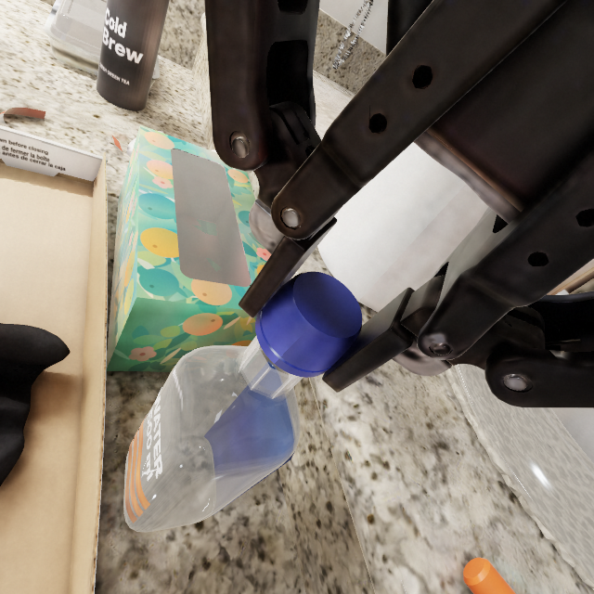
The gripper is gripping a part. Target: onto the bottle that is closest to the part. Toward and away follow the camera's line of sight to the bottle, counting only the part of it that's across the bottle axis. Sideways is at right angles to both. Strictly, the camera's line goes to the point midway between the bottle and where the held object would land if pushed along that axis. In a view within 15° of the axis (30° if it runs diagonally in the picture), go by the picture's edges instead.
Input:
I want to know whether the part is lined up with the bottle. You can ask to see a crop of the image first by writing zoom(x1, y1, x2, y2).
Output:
zoom(130, 230, 350, 450)
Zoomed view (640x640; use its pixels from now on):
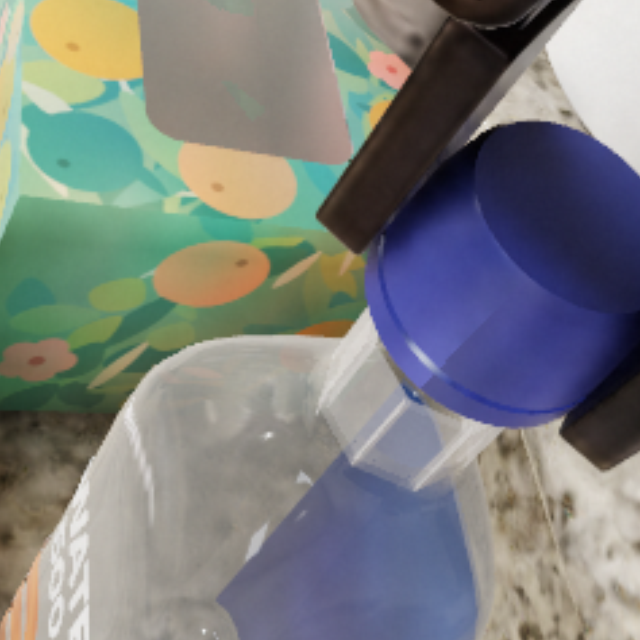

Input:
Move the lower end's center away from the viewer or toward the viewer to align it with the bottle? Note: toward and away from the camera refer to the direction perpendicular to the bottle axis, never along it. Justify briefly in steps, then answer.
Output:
Lower end at (483, 310), bottle at (451, 350)
Gap along the axis ≈ 19.4 mm
Pushed straight on, it lands at (413, 391)
Its miss has a component of 55.4 px toward the viewer
Scale that way ≈ 5.49 px/mm
Offset = 55.4 / 5.49 = 10.1 mm
So: away

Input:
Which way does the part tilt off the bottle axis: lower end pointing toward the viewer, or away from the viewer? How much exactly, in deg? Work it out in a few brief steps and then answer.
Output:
If it were straight, the part would be seen about 47° from end-on
It's seen about 43° from end-on
Its top leans 47 - 43 = 4° toward the viewer, so its lower end points away from the viewer
So: away, 4°
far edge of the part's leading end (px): (542, 243)
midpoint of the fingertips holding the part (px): (497, 290)
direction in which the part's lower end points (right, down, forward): [-0.47, 0.57, 0.68]
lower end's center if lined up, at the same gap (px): (520, 271)
